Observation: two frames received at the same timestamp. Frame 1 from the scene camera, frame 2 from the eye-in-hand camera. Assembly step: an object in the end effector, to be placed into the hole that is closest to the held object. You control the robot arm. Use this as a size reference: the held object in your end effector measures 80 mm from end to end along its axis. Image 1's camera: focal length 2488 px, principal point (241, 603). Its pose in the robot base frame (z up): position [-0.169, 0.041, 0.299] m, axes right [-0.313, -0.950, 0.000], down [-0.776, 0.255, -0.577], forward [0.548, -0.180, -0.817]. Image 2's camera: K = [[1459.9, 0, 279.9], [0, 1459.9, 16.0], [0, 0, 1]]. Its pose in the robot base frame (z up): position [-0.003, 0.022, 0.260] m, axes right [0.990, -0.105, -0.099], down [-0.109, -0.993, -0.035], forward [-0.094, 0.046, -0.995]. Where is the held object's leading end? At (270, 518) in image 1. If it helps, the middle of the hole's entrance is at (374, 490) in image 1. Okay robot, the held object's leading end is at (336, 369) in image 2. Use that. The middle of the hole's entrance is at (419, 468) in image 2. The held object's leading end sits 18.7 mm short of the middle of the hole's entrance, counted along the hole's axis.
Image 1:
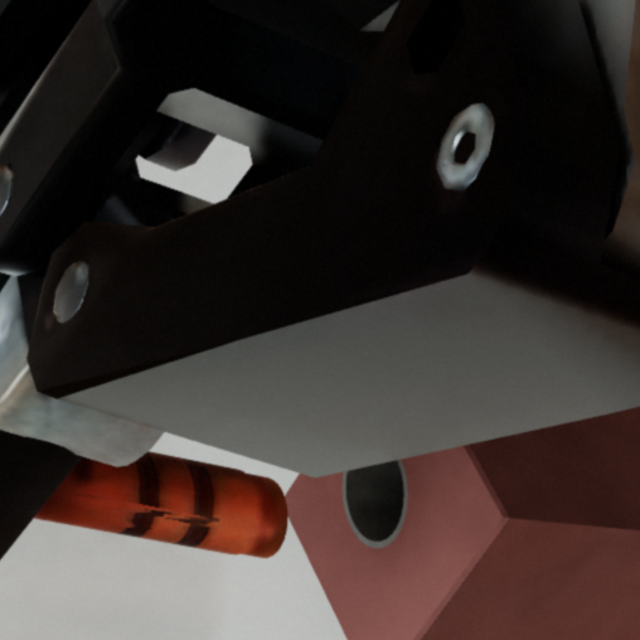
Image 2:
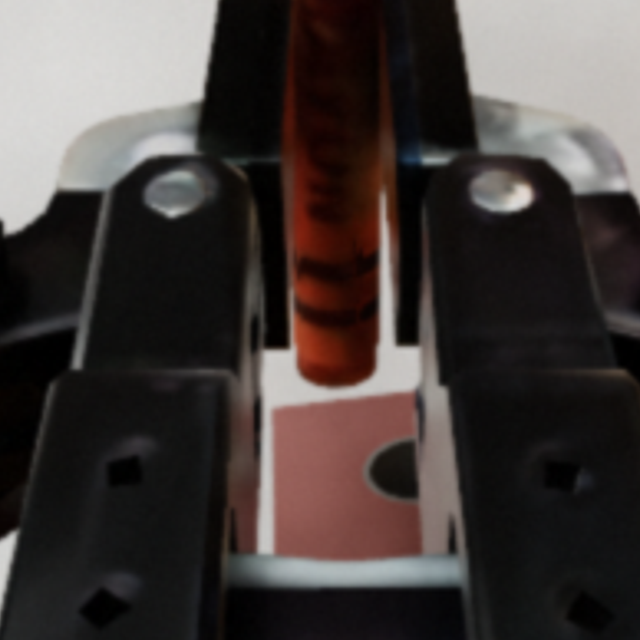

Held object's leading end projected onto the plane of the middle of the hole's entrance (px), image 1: (409, 531)
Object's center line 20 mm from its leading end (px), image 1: (104, 486)
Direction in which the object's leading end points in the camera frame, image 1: [0.86, 0.15, 0.48]
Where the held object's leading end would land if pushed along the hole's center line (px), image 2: (355, 487)
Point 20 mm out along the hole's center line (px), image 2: (402, 341)
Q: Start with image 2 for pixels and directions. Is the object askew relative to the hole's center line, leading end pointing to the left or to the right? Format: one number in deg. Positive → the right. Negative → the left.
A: -7
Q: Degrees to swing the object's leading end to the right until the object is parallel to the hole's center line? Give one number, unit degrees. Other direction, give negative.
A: 7
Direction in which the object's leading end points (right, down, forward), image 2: [0.02, 0.89, 0.45]
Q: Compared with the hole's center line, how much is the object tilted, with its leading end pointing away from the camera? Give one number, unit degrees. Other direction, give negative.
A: 1
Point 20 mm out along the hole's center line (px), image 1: (227, 475)
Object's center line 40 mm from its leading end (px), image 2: (335, 72)
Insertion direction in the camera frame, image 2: [0.14, 0.89, 0.44]
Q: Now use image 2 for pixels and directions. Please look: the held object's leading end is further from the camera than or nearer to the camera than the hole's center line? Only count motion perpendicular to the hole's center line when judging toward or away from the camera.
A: Nearer
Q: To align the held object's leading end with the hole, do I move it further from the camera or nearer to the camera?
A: Further
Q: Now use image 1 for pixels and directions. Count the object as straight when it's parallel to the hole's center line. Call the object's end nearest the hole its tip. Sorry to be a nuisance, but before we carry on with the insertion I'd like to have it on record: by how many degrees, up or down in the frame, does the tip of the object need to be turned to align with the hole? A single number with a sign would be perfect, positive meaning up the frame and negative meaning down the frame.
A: +5°
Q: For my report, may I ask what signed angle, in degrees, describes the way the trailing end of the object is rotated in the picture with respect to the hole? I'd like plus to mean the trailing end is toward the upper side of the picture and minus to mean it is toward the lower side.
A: +5°
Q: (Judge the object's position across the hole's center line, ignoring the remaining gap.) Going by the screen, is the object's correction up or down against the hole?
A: The correction is up on the screen.
